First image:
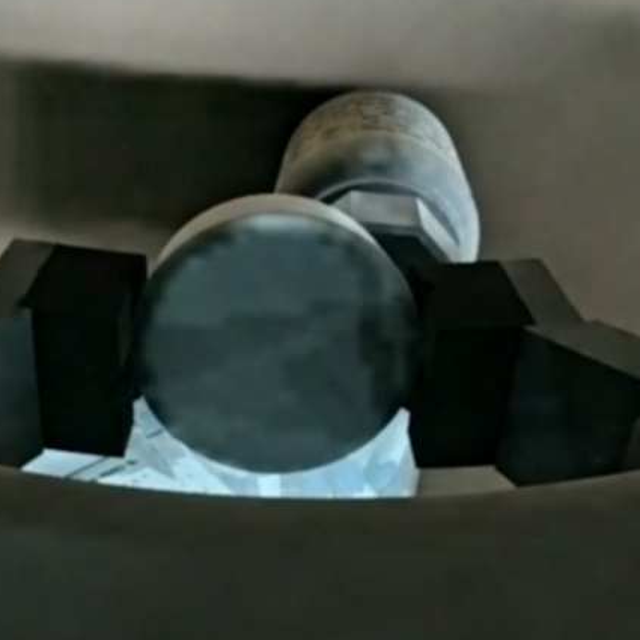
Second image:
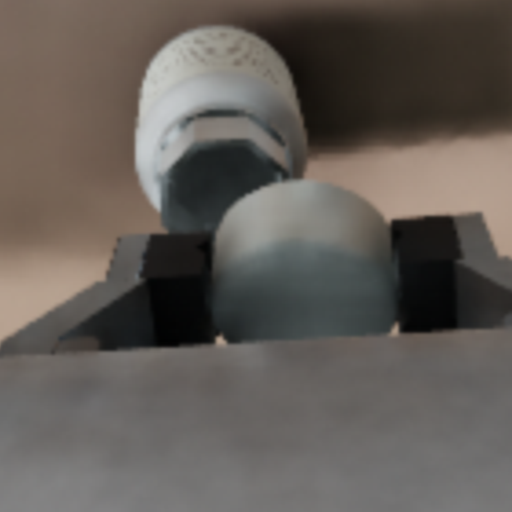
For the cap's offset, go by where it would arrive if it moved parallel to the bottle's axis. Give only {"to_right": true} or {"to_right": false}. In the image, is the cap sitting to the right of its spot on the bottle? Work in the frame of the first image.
{"to_right": false}
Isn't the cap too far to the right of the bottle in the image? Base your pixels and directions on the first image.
No
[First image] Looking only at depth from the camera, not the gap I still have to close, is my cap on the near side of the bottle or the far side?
It's on the near side.
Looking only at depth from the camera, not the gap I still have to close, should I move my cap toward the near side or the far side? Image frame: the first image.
Toward the far side.
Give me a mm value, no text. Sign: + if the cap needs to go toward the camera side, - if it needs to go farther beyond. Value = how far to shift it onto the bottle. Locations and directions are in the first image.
-4
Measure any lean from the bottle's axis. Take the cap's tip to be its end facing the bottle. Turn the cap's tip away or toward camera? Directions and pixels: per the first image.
toward
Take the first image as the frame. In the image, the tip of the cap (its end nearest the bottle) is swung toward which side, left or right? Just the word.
left
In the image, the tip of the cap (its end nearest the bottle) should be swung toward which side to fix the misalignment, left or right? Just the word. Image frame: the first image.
right
